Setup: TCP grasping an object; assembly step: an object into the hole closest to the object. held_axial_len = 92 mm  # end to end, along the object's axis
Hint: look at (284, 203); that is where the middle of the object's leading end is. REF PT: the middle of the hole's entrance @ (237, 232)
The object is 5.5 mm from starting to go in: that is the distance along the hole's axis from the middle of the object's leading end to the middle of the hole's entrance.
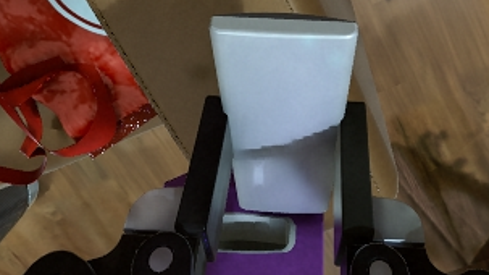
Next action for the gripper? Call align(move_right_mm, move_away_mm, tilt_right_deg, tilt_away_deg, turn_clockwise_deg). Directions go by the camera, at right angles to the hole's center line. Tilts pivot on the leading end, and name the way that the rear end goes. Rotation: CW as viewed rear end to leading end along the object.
align(-17.7, -5.0, -1, 0, 0)
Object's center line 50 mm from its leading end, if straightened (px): (281, 127)
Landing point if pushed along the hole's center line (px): (284, 209)
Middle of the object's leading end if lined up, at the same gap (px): (236, 226)
